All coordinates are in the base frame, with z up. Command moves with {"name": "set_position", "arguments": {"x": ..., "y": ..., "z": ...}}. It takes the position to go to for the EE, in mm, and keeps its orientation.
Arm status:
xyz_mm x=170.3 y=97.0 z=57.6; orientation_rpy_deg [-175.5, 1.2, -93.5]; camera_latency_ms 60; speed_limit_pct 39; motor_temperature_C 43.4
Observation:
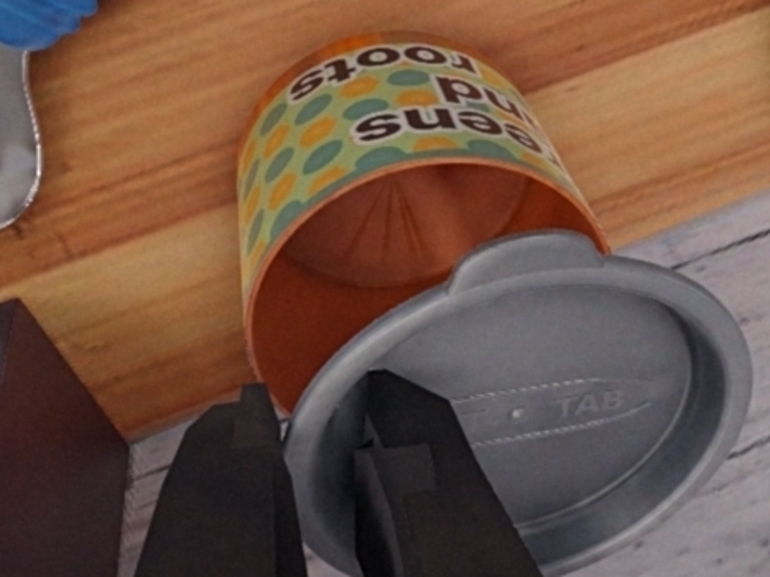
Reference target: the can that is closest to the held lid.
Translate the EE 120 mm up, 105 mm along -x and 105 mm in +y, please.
{"name": "set_position", "arguments": {"x": 65.3, "y": 202.0, "z": 177.6}}
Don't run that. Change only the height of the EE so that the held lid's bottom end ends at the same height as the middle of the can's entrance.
{"name": "set_position", "arguments": {"x": 170.3, "y": 97.0, "z": 24.6}}
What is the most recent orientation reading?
[-175.5, 1.2, -93.5]
